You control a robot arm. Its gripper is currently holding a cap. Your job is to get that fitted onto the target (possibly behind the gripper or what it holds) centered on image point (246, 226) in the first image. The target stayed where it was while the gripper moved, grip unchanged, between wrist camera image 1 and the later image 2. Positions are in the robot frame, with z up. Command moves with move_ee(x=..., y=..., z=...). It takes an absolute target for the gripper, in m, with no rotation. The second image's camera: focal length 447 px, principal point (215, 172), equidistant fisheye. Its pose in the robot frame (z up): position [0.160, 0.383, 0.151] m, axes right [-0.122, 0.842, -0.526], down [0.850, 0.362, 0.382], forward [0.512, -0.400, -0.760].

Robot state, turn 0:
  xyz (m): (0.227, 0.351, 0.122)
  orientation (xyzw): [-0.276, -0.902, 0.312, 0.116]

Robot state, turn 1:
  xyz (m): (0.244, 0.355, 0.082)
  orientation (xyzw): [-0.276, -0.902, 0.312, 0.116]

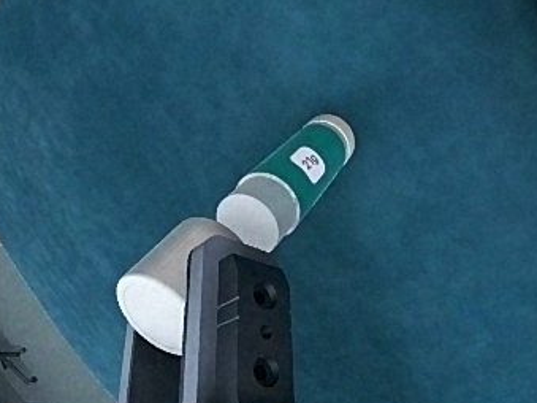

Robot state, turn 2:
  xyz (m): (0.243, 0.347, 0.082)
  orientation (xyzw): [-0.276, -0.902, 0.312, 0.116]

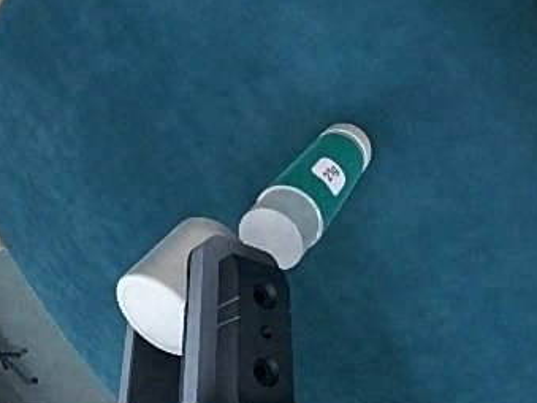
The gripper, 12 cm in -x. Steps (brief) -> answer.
Now at (0.243, 0.347, 0.082)
Move by (-0.120, 0.000, 0.000)
x: 0.243 - 0.120 = 0.123
y: 0.347 + 0.000 = 0.347
z: 0.082 + 0.000 = 0.082
Answer: move_ee(x=0.123, y=0.347, z=0.082)

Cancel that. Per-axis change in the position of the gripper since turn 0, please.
(0.016, -0.004, -0.040)
